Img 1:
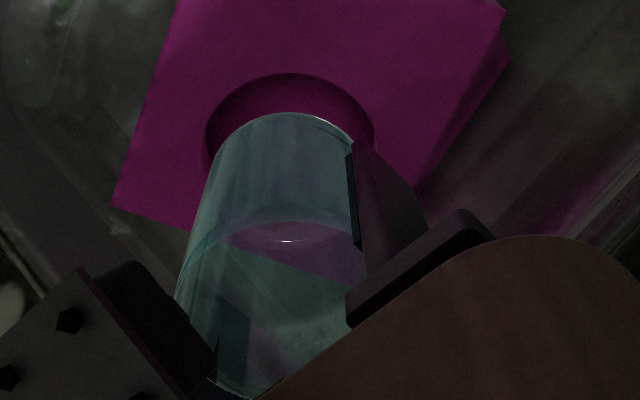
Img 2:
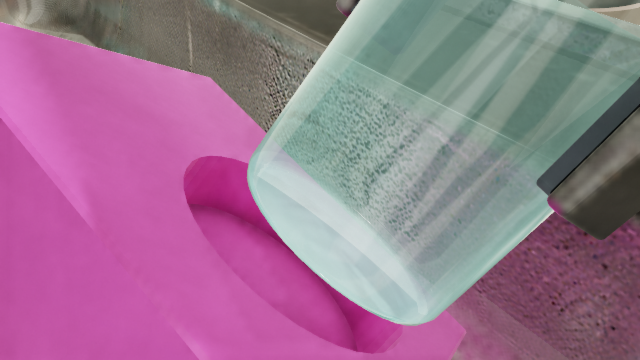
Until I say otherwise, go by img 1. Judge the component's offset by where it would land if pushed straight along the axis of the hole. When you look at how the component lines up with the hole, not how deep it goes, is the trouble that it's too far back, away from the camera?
Yes
